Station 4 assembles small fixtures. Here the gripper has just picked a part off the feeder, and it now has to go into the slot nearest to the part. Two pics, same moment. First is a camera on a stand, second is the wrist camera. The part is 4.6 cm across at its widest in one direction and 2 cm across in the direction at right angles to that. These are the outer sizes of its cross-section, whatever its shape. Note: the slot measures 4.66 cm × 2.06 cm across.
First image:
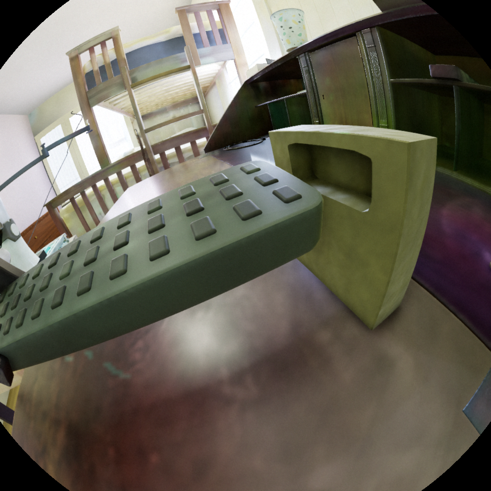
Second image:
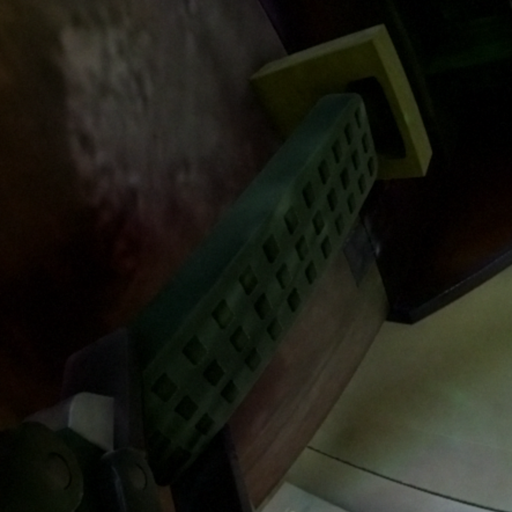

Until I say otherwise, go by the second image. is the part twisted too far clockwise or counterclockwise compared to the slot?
clockwise
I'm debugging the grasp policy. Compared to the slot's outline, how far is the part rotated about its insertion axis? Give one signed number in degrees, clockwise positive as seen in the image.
9.2°
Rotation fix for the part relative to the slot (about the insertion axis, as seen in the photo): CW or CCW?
CCW
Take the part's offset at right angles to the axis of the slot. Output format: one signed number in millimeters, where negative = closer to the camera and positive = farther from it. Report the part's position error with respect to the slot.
1.7
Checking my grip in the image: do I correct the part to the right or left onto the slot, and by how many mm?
Right, 6.8 mm
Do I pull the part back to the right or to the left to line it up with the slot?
right
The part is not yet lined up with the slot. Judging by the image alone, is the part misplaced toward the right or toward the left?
Toward the left
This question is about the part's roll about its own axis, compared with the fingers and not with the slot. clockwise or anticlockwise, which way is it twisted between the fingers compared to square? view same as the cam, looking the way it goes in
clockwise
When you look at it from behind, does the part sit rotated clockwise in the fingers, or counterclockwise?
clockwise
